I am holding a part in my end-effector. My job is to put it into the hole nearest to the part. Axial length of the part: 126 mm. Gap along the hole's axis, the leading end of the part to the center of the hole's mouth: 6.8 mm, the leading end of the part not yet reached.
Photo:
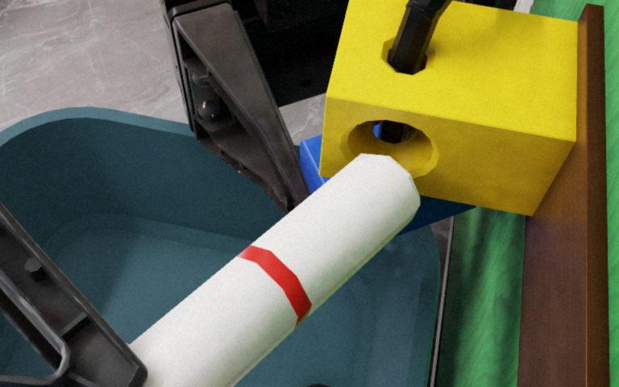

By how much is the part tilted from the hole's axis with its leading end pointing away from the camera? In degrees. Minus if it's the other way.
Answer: 4
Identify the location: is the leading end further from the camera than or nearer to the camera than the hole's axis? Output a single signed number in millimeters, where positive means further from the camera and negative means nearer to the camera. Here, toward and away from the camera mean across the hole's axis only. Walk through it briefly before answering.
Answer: Leading end at x=392, y=182, hole at x=389, y=151
Gap along the axis ≈ 6.8 mm
Pushed straight in, it lands at x=396, y=159
Its miss has a component of 6.2 px further from the camera
Scale that way ≈ 2.52 px/mm
Offset = 6.2 / 2.52 = 2.5 mm
Answer: 2.5
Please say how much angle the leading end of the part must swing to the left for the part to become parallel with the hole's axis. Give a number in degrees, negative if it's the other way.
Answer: 32
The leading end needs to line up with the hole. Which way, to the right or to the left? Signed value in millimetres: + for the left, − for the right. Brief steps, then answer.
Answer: Leading end at x=392, y=182, hole at x=389, y=151
Gap along the axis ≈ 6.8 mm
Pushed straight in, it lands at x=396, y=159
Its miss has a component of 8.2 px to the right
Scale that way ≈ 4.28 px/mm
Offset = 8.2 / 4.28 = 1.9 mm
Answer: 1.9
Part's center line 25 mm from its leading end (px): x=318, y=247
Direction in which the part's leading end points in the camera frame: [0.69, -0.57, 0.45]
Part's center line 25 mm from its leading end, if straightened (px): x=375, y=277
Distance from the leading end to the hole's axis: 3.1 mm
